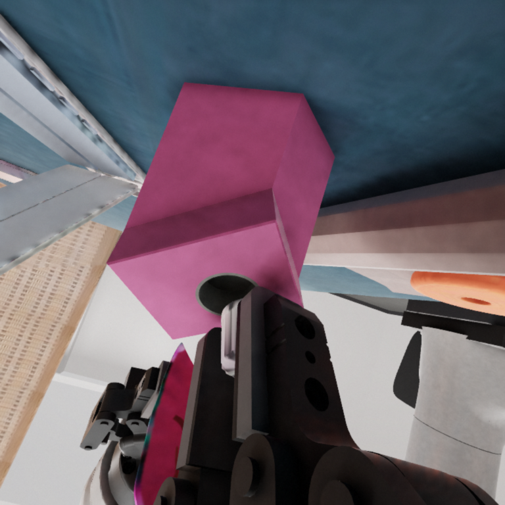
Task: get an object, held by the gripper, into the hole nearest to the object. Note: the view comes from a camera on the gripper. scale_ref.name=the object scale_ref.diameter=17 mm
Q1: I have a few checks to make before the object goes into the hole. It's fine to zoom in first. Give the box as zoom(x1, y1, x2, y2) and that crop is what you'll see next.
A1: zoom(160, 200, 330, 370)
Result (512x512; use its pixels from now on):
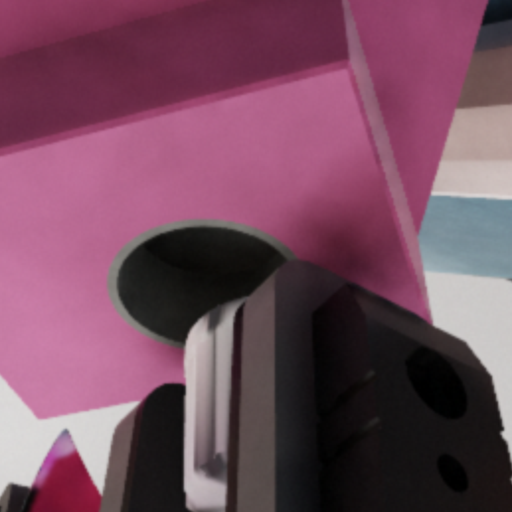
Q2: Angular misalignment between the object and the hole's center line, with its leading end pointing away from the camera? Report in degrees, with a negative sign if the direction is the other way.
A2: 5
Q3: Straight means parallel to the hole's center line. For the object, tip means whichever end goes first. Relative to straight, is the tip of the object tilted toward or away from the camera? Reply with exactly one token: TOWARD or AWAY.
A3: AWAY
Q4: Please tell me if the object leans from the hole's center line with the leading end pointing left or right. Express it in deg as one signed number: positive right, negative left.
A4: -1
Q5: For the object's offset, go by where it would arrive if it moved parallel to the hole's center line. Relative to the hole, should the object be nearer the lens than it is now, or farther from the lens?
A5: Nearer
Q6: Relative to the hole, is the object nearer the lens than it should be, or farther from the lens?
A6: Farther
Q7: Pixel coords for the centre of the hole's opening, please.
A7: (208, 290)
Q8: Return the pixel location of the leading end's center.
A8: (264, 351)
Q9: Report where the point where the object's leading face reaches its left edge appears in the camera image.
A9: (185, 350)
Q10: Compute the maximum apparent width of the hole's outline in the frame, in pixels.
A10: 181 px
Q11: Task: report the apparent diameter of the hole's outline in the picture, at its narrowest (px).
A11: 119 px
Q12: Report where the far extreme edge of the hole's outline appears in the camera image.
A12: (208, 346)
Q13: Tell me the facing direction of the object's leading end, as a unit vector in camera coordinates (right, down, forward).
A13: [-0.03, -0.59, 0.81]
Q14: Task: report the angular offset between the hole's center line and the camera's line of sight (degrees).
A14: 49 degrees
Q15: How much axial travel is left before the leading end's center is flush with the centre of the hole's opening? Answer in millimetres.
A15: 3 mm
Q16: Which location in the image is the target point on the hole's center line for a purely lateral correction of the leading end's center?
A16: (206, 315)
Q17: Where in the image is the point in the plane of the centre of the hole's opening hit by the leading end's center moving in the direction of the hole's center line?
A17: (264, 326)
